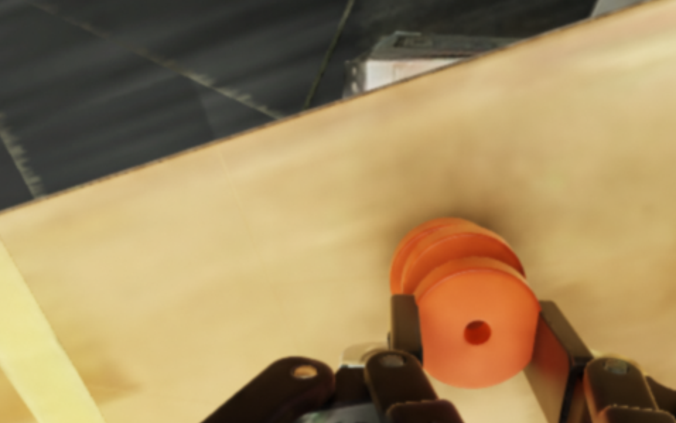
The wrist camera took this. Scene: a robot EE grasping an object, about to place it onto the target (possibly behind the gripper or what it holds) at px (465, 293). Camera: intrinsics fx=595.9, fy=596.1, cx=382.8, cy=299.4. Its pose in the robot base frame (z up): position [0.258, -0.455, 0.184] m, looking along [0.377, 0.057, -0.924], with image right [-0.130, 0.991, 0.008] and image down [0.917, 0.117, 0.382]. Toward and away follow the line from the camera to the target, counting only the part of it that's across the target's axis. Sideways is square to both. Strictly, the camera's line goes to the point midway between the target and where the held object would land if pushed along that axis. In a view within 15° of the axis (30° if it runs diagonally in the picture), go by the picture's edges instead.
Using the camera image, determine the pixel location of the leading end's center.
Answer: (471, 316)
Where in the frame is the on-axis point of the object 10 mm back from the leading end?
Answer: (476, 331)
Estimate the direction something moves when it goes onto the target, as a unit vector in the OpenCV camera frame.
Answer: [-0.01, -0.38, 0.92]
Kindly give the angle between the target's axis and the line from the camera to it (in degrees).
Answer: 23°
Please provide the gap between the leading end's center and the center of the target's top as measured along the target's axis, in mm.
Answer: 6.5 mm
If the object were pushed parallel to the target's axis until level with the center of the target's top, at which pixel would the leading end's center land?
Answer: (468, 307)
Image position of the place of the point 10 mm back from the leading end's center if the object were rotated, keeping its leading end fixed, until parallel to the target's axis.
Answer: (476, 331)
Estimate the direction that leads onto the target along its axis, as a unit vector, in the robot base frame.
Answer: [0.00, 0.00, -1.00]
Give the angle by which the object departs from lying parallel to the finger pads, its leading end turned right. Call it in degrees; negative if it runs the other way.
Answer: 0
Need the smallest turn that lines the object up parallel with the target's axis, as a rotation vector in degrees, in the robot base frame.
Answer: [0, -1, 0]
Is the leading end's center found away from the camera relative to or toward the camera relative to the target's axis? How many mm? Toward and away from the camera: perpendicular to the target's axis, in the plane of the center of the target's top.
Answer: Away, 4.5 mm
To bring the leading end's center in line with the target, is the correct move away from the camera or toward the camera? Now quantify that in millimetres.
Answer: Toward, 4.5 mm
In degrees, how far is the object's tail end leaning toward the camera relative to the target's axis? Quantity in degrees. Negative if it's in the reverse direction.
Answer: -1
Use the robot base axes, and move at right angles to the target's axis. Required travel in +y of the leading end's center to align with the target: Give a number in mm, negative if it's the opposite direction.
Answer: -1.7
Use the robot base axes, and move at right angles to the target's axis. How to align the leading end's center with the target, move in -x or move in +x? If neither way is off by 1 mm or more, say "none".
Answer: -x
